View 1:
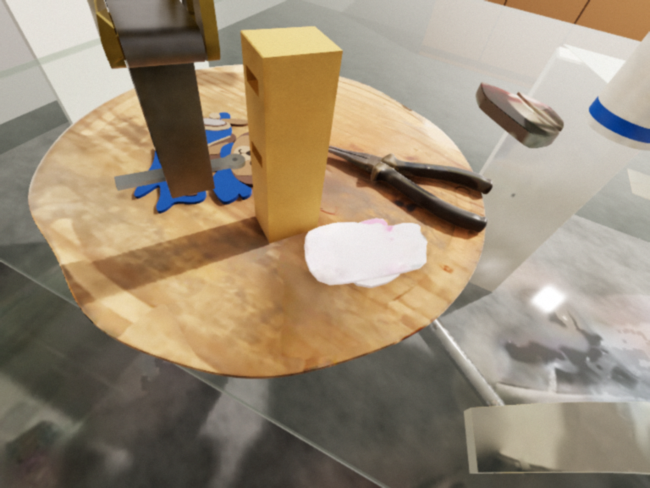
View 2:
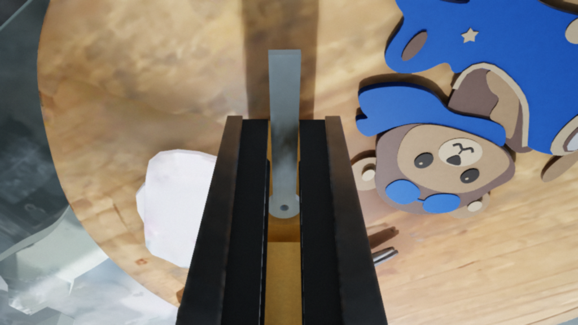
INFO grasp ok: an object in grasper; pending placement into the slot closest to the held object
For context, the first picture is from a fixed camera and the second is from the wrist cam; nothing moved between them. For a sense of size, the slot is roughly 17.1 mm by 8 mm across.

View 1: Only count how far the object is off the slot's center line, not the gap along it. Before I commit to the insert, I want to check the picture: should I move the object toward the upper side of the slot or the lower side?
Move it toward the upper side in the picture.
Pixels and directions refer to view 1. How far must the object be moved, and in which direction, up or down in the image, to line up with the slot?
1 mm up
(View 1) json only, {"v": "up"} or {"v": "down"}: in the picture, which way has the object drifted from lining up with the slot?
{"v": "down"}
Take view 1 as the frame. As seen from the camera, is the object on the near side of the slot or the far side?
far
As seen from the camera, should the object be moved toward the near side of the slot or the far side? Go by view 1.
near
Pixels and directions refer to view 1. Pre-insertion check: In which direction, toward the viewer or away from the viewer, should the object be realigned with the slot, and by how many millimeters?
Toward the viewer, 1 mm
